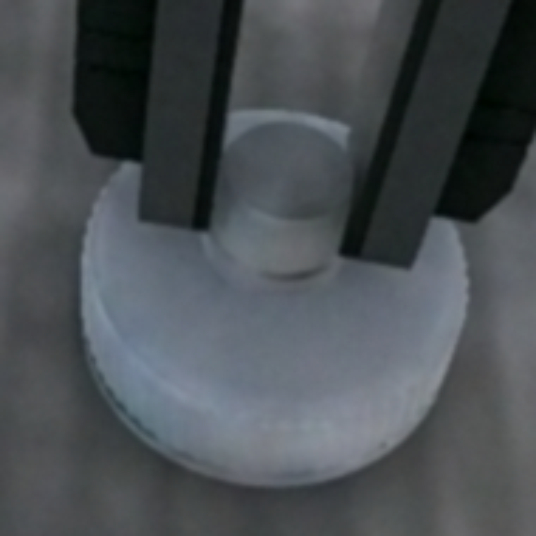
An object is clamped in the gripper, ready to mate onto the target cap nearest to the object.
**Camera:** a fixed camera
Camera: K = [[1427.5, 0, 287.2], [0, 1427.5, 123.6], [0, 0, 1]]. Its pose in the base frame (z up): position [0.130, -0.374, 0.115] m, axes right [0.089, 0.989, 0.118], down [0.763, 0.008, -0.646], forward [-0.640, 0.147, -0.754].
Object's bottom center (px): [274, 238]
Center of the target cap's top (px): [279, 247]
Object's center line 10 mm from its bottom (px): [288, 172]
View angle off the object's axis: 38.1°
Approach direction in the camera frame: [-0.12, 0.65, 0.75]
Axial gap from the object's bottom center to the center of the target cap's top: 1.2 mm
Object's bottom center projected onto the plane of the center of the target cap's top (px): [273, 245]
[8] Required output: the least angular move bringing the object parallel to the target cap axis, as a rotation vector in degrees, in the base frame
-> [1, 1, 0]
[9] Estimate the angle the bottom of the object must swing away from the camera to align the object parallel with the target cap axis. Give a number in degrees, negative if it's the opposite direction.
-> 1.6
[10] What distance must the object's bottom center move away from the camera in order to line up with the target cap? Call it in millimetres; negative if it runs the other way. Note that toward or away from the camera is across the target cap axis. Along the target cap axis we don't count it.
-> -0.1
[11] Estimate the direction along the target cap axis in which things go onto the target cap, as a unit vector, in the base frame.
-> [0.00, 0.00, -1.00]
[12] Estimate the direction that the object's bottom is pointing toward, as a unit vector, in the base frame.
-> [0.02, -0.02, -1.00]
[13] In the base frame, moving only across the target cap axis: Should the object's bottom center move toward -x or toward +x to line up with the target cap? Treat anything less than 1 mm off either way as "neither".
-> neither
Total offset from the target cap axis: 0.6 mm
